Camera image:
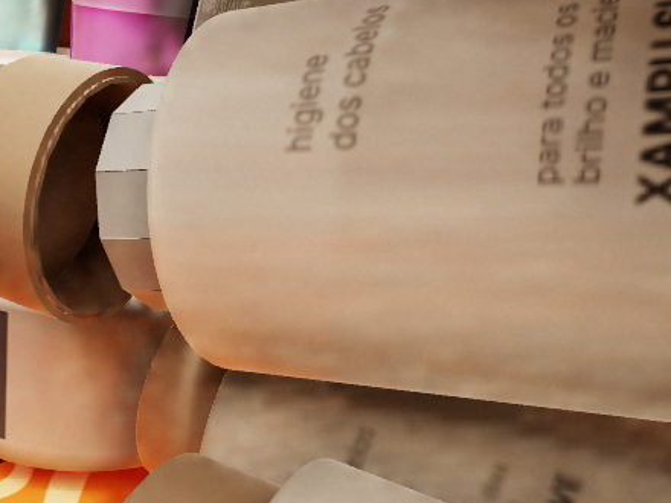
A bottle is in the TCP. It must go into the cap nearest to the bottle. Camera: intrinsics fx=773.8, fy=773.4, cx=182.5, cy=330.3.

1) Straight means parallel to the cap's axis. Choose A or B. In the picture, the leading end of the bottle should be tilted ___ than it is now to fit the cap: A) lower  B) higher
B
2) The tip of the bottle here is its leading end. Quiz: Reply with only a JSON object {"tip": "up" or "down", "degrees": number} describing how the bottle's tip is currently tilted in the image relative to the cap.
{"tip": "down", "degrees": 12}
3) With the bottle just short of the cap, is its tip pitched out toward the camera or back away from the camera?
Back away from the camera
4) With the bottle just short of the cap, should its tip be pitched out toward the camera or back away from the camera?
Out toward the camera
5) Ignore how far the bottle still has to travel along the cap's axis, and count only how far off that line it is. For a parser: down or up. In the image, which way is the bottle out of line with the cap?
up
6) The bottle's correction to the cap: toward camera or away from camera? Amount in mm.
Toward camera, 5.7 mm.
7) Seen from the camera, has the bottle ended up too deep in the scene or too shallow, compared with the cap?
Too deep
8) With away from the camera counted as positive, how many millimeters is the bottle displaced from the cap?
5.7 mm
